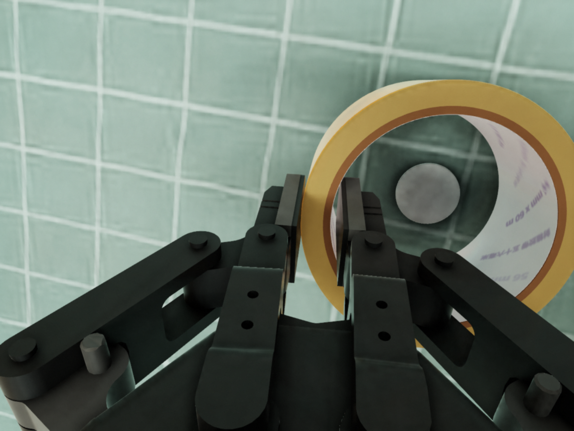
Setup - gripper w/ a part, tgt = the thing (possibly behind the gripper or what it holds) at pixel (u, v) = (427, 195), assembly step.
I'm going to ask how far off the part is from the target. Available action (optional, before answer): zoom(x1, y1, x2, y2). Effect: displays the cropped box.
zoom(254, 30, 574, 350)
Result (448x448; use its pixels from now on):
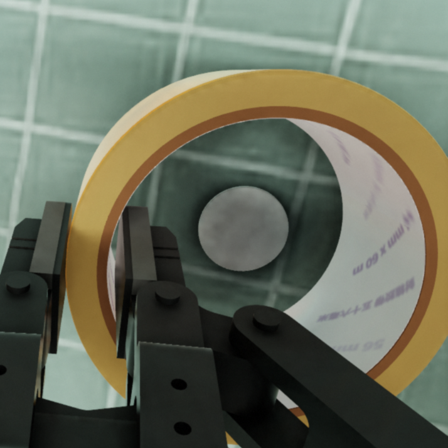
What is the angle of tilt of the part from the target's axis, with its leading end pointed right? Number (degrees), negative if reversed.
-6
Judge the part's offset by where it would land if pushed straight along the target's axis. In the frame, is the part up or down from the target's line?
It's up from the line in the frame.
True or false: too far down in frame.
False
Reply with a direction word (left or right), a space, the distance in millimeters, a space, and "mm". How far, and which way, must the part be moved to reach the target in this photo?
right 7.2 mm
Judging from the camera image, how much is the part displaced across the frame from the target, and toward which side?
7.2 mm toward the left
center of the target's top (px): (243, 231)
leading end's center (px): (222, 223)
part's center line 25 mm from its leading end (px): (238, 243)
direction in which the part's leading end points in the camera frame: [0.10, -0.29, 0.95]
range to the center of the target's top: 21.5 cm
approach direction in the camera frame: [0.20, -0.28, 0.94]
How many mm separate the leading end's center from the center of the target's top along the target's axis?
Can't tell exactly from nearly end-on: about 0 to 12 mm. A look from the side would help.
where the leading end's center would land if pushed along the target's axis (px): (221, 220)
